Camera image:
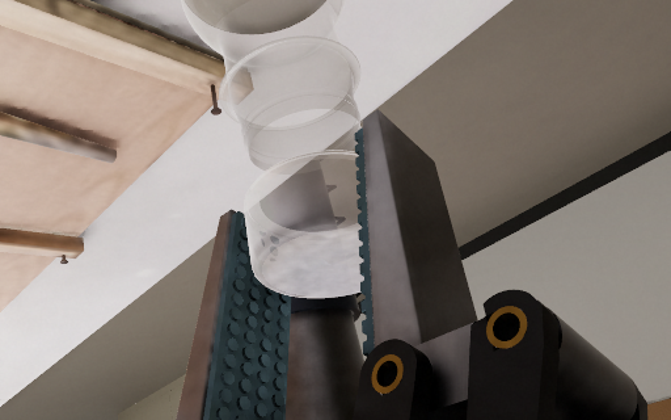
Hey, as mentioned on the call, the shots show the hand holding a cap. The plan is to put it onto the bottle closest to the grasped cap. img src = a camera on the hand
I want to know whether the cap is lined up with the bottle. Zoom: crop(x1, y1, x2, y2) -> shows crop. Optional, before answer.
crop(180, 80, 480, 380)
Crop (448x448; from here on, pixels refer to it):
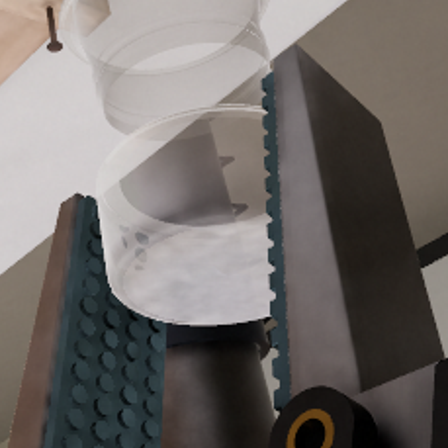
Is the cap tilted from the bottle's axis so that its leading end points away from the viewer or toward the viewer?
Away
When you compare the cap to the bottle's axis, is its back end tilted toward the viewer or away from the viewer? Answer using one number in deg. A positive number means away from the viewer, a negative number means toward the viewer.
-8
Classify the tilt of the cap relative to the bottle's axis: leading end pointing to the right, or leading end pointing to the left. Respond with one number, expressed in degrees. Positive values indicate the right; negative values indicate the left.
6
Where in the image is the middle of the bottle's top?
(185,81)
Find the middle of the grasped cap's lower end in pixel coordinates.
(215,176)
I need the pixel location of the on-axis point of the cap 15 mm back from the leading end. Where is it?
(225,249)
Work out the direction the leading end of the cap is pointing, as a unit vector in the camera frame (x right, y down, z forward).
[-0.12, -0.83, 0.54]
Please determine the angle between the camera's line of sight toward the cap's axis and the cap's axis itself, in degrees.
56
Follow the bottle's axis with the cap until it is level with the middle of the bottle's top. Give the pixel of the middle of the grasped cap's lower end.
(190,79)
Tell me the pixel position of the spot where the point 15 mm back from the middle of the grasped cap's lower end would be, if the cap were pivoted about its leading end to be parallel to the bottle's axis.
(236,252)
